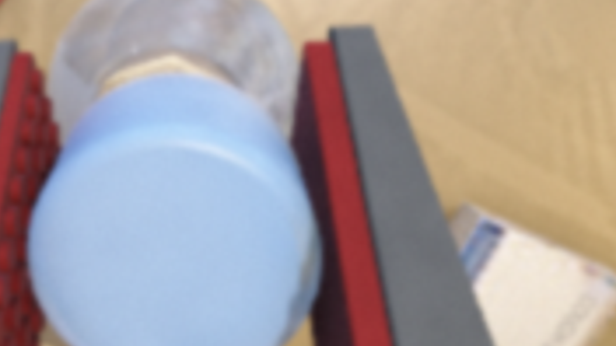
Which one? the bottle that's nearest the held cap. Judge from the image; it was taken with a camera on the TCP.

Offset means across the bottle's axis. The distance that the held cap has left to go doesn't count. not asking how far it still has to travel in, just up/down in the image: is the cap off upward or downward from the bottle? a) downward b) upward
a
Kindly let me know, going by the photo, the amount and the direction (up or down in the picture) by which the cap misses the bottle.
Down, 2.1 mm
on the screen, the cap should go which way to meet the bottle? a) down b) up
b
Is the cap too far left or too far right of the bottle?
right
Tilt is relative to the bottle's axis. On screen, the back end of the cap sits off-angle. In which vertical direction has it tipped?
Down
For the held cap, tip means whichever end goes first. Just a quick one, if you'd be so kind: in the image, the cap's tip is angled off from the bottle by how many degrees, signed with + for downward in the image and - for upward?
-8°
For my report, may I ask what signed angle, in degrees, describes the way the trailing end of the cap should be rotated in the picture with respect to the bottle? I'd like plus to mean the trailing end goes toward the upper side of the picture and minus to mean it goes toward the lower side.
+8°
